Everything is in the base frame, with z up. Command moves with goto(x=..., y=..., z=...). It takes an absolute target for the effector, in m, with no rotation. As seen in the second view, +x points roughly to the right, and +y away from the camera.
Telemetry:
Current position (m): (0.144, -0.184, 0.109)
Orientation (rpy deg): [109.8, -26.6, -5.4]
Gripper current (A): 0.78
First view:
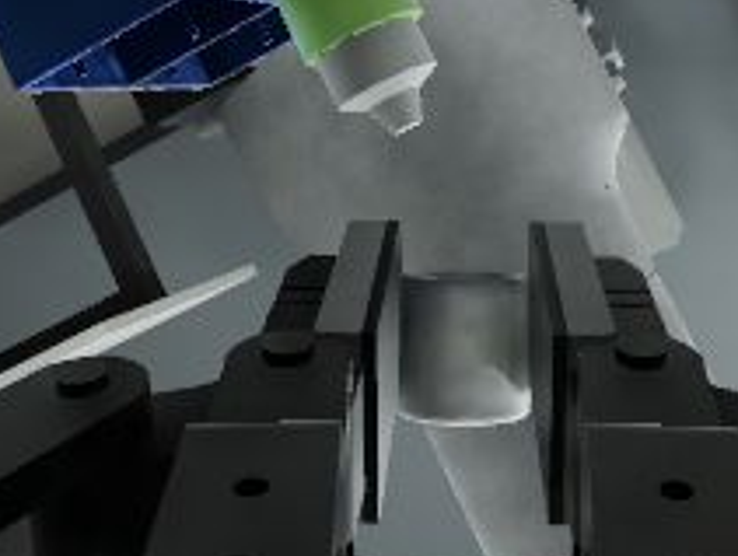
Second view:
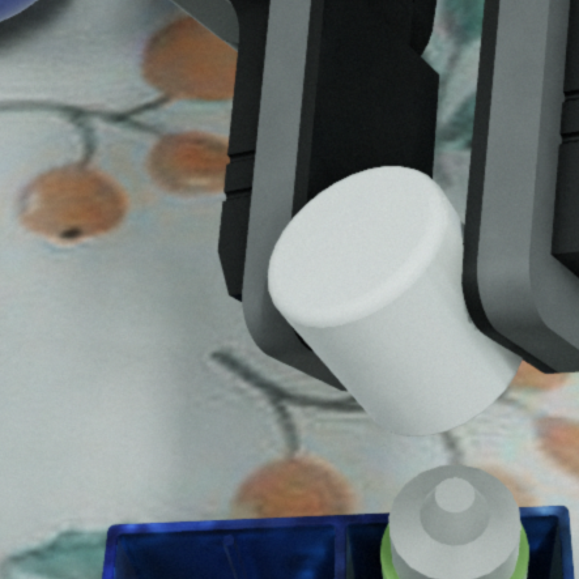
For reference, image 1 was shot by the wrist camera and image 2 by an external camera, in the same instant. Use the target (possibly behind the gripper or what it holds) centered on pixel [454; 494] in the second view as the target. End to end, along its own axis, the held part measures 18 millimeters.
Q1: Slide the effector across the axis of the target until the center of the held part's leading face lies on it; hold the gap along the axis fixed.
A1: goto(x=0.146, y=-0.187, z=0.109)
